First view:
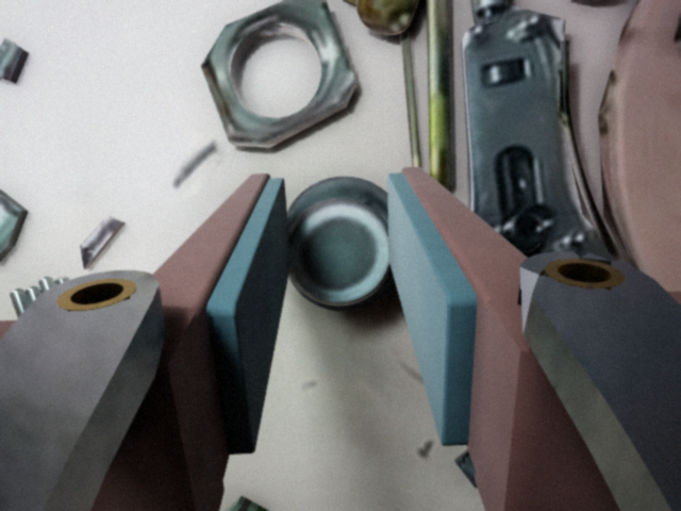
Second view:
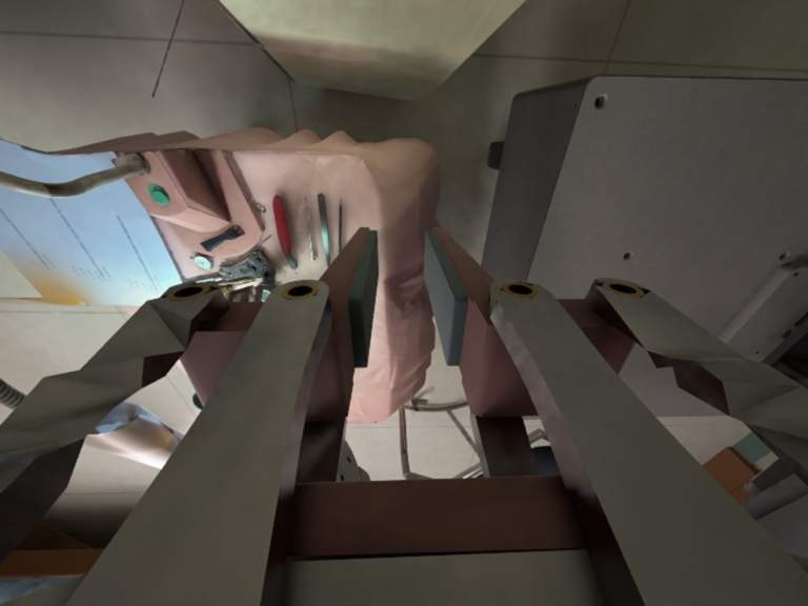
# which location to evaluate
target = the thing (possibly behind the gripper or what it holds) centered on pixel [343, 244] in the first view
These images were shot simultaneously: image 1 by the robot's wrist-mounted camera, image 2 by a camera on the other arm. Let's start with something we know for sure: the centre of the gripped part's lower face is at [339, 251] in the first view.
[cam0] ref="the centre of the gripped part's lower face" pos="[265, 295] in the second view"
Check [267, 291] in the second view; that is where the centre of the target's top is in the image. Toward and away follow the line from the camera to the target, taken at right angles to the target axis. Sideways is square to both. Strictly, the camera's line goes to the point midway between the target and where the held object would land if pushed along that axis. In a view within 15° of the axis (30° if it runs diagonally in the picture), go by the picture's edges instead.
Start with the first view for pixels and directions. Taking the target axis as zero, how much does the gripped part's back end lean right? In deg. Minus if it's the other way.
4

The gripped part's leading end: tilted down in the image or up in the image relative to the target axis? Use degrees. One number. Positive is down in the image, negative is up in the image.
-7

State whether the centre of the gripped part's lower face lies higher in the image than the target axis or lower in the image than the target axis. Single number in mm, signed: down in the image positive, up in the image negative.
1.6
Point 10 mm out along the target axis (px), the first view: [340, 244]
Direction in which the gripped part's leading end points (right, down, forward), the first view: [-0.01, -0.14, 0.99]
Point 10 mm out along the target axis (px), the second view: [264, 295]
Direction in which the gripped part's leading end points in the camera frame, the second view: [-0.13, -0.48, 0.87]
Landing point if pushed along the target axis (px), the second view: [268, 291]
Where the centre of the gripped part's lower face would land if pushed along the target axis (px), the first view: [342, 250]
